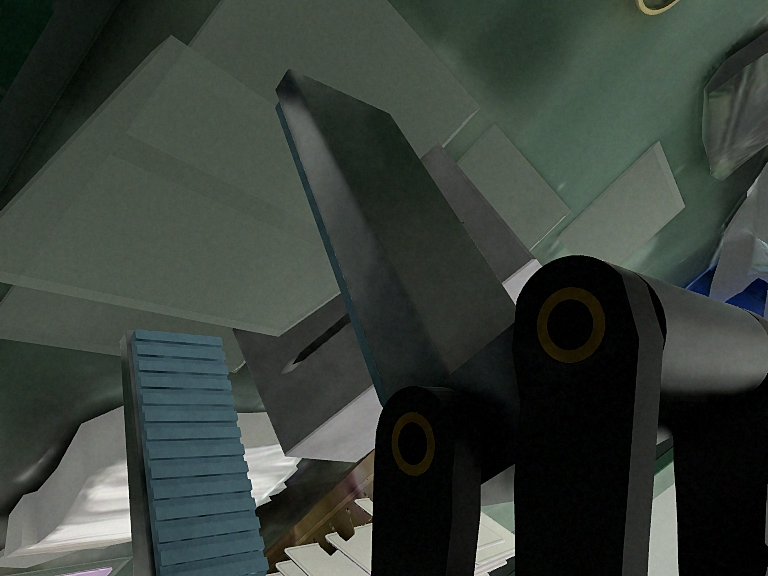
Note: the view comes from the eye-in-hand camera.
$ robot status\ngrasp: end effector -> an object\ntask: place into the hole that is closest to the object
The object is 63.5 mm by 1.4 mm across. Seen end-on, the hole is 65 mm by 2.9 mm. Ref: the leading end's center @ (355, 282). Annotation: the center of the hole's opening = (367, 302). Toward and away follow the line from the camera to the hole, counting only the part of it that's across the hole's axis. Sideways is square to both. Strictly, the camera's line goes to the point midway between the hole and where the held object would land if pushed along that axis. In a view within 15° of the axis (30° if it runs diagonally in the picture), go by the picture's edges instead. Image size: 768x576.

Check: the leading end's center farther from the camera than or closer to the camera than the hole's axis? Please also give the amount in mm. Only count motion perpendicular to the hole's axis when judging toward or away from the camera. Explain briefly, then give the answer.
Leading end at (355, 282), hole at (367, 302)
Gap along the axis ≈ 12.4 mm
Pushed straight in, it lands at (376, 294)
Its miss has a component of 4.1 px closer to the camera
Scale that way ≈ 2.65 px/mm
Offset = 4.1 / 2.65 = 1.5 mm
Final answer: 1.5 mm closer
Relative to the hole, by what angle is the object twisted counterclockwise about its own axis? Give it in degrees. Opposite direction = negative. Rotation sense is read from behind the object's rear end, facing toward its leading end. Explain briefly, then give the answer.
Across its leading end, its midline runs from (280, 334) to (440, 222)
Matched to the hole, that would run from (285, 347) to (432, 211)
So it's rolled about 8° clockwise
Final answer: -8
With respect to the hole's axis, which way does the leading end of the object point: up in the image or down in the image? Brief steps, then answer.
Leading end at (355, 282)
50 mm back along its center line: (230, 235)
If it were straight, that would be at (238, 215)
The difference has a component of 21.5 px down in the image
At about 4.51 px/mm, that's 21.5 / 4.51 = 4.8 mm
Its rear end leans asin(4.8 / 50) = 6° that way, so its leading end points up in the image
Final answer: up
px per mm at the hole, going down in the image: 3.2
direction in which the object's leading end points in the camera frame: [0.52, 0.20, 0.83]
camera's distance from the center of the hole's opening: 18.3 cm
